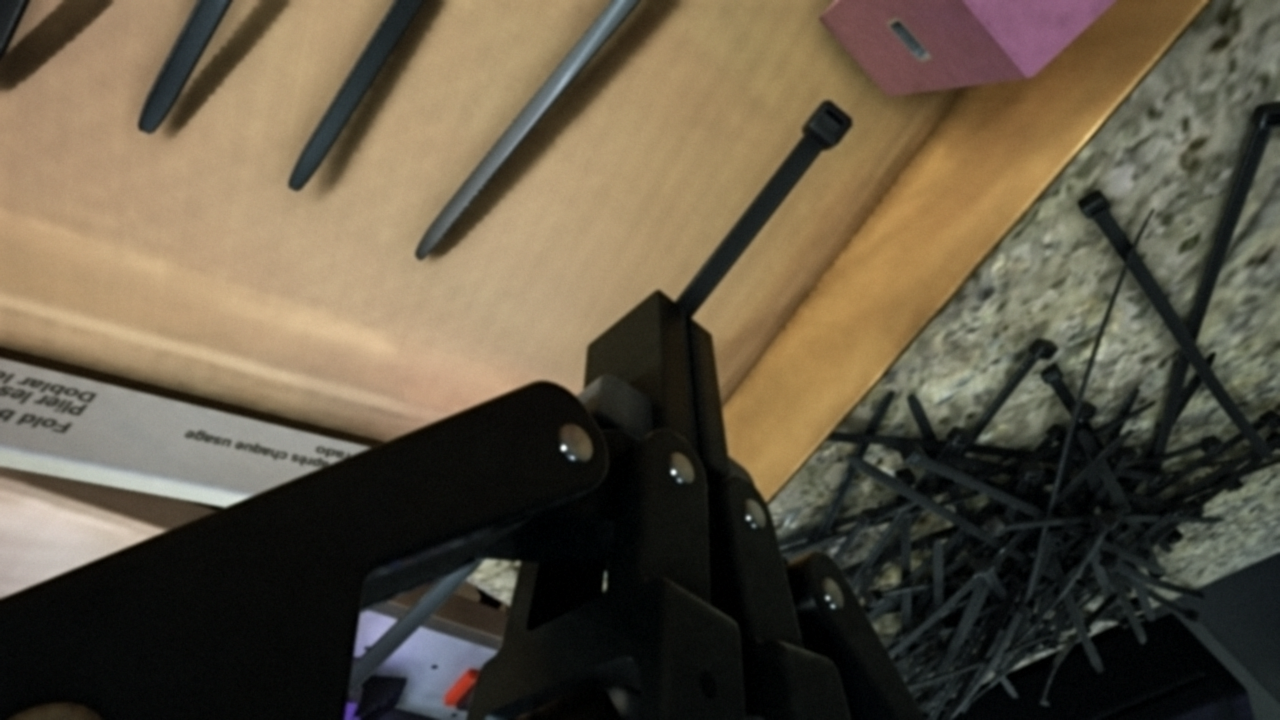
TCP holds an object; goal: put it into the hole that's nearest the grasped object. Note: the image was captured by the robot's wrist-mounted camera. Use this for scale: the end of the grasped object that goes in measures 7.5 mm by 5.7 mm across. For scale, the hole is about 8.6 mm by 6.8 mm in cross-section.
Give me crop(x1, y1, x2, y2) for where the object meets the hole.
crop(680, 0, 1010, 330)
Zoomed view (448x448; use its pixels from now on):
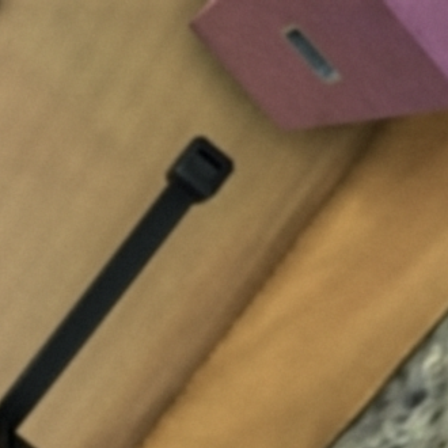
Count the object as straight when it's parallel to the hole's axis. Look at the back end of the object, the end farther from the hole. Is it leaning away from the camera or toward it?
Toward it
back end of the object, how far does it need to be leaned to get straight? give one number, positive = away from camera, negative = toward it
+11°
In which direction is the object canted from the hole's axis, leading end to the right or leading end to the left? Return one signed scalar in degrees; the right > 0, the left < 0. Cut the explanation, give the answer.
-4
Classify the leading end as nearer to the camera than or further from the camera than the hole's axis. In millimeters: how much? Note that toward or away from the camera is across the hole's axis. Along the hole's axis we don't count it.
nearer, 1.6 mm
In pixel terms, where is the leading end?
(215, 150)
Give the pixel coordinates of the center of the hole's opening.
(310, 54)
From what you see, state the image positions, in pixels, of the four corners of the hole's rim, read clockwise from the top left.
(283, 34), (297, 27), (339, 75), (323, 80)
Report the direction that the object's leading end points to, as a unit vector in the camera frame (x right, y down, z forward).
[0.64, -0.75, -0.16]
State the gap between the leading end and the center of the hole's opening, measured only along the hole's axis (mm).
16.8 mm
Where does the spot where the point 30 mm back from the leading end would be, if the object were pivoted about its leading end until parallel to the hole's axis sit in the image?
(62, 305)
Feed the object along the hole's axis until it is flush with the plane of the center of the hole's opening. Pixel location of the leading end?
(313, 51)
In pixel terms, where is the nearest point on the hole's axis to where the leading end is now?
(214, 152)
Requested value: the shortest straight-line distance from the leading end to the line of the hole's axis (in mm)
1.6 mm
